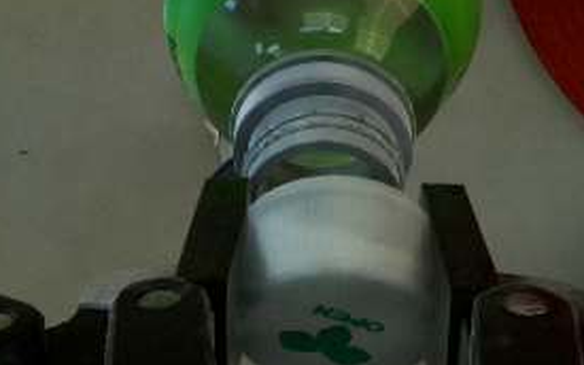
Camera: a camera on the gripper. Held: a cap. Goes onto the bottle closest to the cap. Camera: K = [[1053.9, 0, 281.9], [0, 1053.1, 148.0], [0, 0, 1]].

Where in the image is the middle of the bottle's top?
(322, 203)

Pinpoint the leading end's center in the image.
(334, 238)

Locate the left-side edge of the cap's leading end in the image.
(235, 238)

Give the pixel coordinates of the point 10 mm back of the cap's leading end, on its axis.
(335, 292)

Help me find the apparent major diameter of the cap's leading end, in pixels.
200 px

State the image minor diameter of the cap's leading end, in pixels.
127 px

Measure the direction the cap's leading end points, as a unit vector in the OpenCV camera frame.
[0.03, -0.72, 0.70]

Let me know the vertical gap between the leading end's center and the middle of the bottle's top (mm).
13 mm

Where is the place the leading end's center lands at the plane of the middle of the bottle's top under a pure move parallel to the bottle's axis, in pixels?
(334, 185)

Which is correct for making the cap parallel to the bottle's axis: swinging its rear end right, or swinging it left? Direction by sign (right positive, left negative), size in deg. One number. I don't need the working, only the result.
0

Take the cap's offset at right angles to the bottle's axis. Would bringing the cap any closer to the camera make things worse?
Yes

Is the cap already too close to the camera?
Yes

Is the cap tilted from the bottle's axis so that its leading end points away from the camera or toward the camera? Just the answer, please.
Toward

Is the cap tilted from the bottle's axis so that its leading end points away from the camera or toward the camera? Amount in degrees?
Toward, 8°
